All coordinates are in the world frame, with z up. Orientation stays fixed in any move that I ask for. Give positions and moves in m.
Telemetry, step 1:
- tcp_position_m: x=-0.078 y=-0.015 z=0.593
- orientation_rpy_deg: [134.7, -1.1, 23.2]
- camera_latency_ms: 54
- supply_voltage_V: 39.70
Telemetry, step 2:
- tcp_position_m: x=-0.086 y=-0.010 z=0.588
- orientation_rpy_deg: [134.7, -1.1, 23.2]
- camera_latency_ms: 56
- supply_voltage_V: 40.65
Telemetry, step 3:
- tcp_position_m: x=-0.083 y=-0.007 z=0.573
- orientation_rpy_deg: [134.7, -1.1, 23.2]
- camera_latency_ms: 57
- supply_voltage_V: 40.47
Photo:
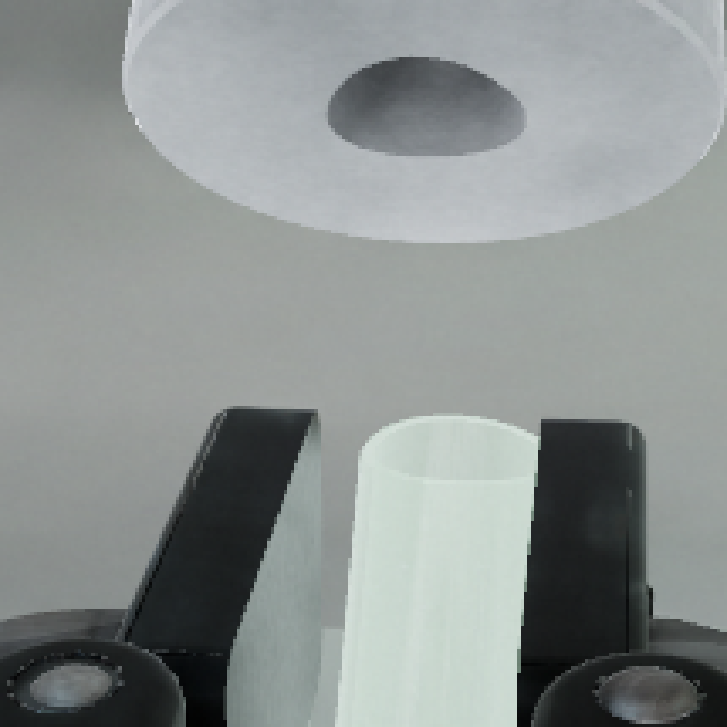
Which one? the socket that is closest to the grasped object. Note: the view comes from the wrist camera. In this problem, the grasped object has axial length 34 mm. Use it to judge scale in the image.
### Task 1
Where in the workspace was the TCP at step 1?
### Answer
x=-0.078 y=-0.015 z=0.593
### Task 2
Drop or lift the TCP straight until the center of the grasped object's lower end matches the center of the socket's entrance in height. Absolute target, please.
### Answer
x=-0.083 y=-0.007 z=0.547
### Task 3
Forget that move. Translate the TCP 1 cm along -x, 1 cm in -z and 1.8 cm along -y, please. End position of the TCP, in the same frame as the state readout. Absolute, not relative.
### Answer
x=-0.093 y=-0.025 z=0.563
